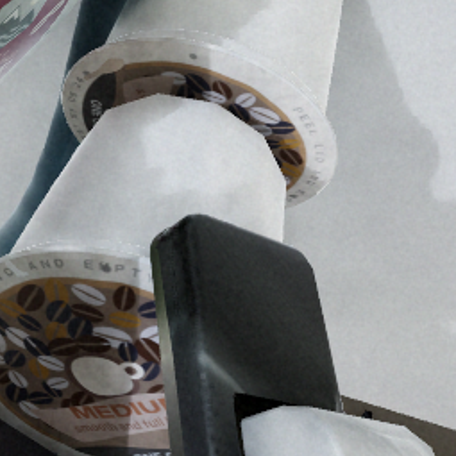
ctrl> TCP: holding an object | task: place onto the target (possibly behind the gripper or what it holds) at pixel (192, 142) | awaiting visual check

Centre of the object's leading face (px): (179, 181)
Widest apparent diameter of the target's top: 282 px
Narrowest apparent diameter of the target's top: 156 px
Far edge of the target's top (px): (171, 206)
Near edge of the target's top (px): (221, 56)
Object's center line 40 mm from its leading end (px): (122, 354)
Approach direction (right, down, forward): [0.31, -0.87, 0.39]
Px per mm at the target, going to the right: 5.6
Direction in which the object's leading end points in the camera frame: [0.26, -0.70, 0.67]
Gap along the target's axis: 8.5 mm
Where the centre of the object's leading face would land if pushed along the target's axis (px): (192, 142)

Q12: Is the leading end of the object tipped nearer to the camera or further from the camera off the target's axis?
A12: Further
